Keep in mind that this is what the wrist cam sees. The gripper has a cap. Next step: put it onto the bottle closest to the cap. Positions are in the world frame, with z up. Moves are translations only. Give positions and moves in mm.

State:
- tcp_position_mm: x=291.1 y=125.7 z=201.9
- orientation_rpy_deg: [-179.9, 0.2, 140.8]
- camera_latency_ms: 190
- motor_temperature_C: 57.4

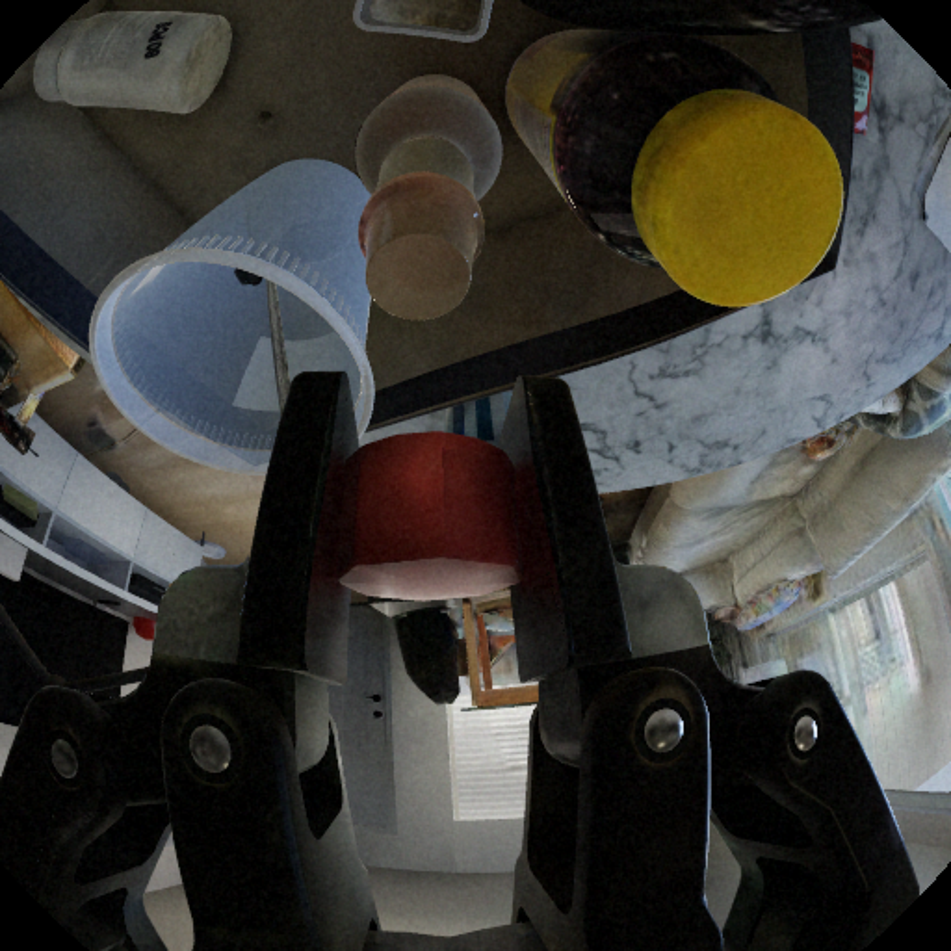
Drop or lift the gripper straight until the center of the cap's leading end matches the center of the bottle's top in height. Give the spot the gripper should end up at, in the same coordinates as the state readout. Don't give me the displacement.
x=291.1 y=125.7 z=168.7
